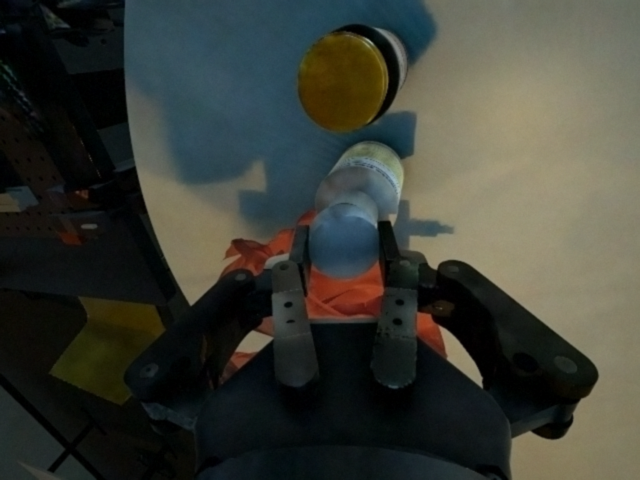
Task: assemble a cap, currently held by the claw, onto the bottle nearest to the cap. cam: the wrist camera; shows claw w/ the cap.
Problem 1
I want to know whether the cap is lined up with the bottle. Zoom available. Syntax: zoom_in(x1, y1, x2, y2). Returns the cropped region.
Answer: zoom_in(300, 170, 400, 270)
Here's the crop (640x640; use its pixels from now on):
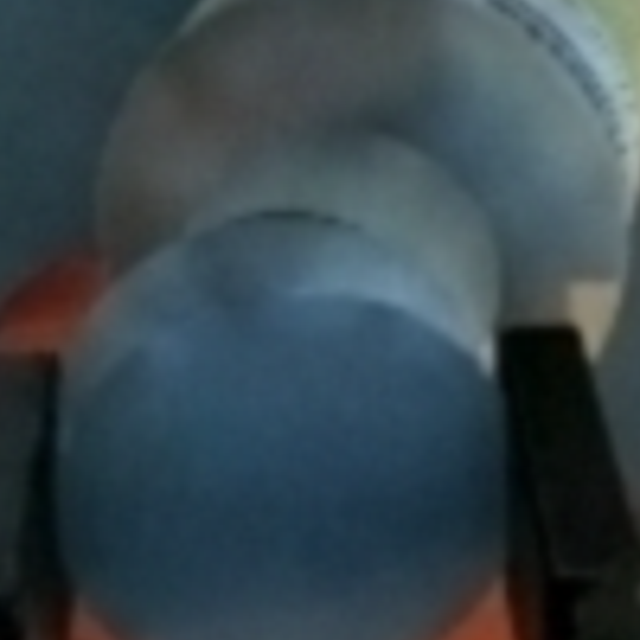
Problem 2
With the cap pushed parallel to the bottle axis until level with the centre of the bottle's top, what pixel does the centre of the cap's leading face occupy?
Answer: (297, 362)
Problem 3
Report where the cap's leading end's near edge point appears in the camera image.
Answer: (346, 225)
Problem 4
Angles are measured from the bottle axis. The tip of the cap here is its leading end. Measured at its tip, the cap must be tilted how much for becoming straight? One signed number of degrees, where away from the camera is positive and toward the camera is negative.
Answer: -10.4°
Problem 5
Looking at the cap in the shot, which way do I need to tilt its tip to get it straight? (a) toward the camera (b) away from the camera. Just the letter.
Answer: a
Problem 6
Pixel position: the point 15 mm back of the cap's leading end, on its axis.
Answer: (289, 504)
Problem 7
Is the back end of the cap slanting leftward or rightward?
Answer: It slants rightward.
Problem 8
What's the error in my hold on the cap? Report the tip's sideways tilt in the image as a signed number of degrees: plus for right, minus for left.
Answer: -16.1°
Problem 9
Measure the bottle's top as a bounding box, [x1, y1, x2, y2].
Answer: [142, 210, 463, 500]
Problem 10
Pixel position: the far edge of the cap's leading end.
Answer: (202, 601)
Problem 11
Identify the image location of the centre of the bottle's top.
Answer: (298, 361)
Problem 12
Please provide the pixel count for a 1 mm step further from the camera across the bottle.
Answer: 9.1
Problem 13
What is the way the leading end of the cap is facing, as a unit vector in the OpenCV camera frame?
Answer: [-0.04, -0.47, 0.88]
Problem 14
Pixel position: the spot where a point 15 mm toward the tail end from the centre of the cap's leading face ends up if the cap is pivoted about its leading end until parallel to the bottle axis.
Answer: (230, 512)
